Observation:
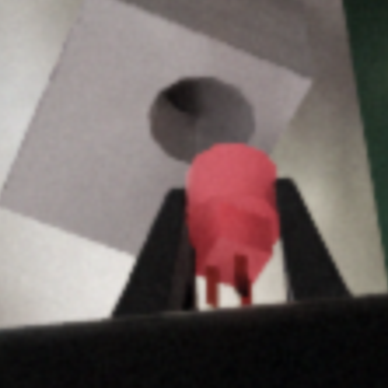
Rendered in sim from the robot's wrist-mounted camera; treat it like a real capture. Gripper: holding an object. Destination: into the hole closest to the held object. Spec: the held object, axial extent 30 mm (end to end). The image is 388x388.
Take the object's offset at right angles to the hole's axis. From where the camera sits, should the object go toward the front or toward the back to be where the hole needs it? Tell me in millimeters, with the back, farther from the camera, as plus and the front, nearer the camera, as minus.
-3.0 mm
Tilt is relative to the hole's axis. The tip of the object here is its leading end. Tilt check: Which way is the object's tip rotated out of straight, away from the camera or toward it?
The tip is rotated 3.8° toward the camera.
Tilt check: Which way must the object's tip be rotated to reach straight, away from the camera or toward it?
The tip must be rotated 3.8° away from the camera.
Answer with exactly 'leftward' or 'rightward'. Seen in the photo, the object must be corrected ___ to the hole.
leftward
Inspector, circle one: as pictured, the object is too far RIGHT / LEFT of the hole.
Right
